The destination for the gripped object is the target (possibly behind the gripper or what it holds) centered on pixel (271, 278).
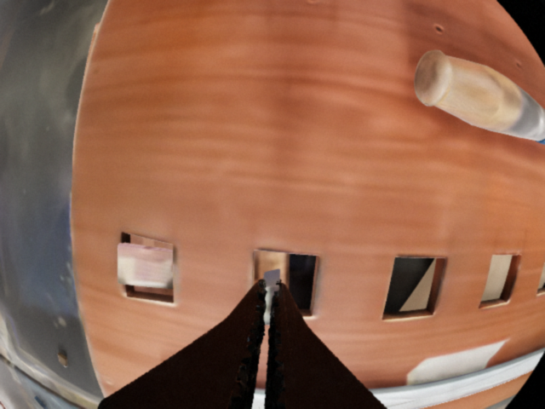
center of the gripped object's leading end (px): (270, 287)
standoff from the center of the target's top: 29.9 mm
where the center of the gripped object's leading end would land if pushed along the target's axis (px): (272, 264)
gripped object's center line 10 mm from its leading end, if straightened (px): (269, 297)
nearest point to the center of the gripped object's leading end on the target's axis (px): (268, 304)
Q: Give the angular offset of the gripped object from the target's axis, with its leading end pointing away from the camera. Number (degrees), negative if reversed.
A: -12
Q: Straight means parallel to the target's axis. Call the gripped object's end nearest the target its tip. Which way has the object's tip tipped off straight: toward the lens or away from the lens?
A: Toward the lens, by 12°.
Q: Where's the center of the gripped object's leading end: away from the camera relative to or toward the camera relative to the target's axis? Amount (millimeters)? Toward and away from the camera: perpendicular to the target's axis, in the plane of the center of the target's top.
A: toward, 7.7 mm
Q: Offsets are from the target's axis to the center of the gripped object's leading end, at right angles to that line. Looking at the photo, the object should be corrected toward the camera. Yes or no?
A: No
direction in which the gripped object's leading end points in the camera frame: [0.05, -0.28, 0.96]
